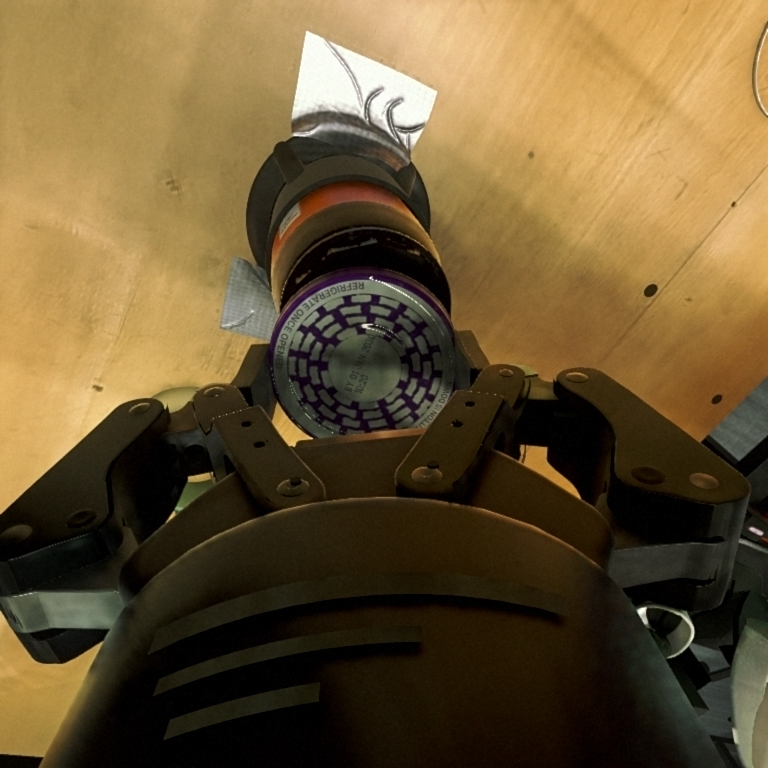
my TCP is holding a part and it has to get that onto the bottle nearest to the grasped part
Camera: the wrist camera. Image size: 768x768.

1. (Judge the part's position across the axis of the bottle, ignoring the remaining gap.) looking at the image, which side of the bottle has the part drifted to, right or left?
left
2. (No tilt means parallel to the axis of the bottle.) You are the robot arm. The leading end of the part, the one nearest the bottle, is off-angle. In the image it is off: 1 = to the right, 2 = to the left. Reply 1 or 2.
1
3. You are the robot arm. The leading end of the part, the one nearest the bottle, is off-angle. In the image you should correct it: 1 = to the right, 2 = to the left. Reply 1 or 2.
2
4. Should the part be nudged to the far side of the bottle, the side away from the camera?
No
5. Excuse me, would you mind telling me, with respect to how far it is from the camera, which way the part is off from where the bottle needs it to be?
Too far from the camera
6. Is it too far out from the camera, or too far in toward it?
Too far out from the camera, 8.8 mm.
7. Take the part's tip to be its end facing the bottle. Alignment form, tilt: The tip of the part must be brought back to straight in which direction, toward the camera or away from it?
The tip must be brought back 10° toward the camera.
